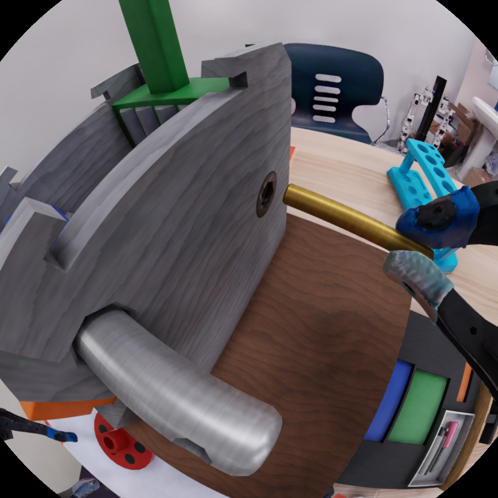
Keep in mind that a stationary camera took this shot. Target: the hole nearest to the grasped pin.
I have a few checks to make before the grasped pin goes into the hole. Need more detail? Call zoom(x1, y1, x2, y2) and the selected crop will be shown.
zoom(230, 120, 380, 270)
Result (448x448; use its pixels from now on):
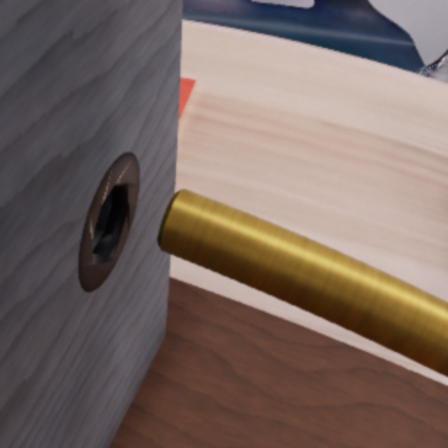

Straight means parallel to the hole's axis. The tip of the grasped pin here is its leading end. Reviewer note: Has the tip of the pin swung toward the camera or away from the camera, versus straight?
The tip has swung 3° toward the camera.

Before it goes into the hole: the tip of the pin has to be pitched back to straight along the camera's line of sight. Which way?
Away from the lens

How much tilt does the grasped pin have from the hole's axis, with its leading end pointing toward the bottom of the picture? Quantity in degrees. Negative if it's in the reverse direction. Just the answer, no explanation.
-2

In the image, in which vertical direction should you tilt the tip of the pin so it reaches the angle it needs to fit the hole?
Down
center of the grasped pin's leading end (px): (168, 218)
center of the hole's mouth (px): (110, 221)
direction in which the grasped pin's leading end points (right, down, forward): [-0.88, -0.40, 0.25]

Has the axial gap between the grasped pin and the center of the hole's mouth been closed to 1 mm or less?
no
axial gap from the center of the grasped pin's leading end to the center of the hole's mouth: 6.7 mm
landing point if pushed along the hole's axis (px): (118, 200)
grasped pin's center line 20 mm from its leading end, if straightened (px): (327, 277)
